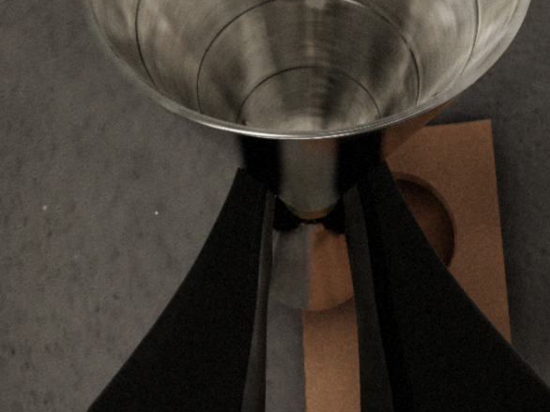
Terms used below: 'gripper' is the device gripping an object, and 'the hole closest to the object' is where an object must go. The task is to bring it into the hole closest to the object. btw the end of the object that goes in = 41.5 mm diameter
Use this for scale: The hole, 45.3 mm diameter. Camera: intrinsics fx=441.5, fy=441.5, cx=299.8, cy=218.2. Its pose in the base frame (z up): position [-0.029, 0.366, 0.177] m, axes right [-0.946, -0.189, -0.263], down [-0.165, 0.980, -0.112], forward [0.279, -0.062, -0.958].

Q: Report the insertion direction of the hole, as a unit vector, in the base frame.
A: [0.00, 0.00, -1.00]
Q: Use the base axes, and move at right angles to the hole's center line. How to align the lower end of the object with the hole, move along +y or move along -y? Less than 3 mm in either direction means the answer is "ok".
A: -y
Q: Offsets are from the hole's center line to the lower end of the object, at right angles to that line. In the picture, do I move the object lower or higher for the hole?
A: Move it higher in the picture.
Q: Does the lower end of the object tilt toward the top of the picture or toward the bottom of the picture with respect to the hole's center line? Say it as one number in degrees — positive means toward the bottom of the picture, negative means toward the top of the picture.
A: 14
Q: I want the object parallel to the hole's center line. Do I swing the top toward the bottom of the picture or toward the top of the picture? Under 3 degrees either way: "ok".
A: Down
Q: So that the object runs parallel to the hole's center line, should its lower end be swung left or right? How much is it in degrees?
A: 13 degrees right
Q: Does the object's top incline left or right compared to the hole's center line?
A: Right
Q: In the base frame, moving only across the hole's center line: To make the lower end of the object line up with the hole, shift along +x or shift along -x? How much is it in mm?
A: 23.9 mm -x
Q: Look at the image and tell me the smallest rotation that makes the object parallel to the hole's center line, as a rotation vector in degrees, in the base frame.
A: [-16, 10, 0]
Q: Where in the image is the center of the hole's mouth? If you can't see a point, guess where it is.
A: x=388, y=235
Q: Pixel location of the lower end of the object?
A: x=312, y=249
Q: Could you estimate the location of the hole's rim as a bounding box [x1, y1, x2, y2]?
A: [324, 171, 457, 301]
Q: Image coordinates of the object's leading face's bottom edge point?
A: x=312, y=310
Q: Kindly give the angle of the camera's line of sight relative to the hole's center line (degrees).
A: 6
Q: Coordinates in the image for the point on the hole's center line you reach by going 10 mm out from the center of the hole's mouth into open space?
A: x=386, y=233
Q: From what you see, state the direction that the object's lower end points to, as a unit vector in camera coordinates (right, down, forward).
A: [0.03, 0.35, 0.94]
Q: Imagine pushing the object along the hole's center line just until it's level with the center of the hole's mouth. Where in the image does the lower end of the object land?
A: x=317, y=250
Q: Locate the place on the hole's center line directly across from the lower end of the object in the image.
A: x=386, y=233
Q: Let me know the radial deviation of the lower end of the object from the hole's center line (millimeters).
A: 25.8
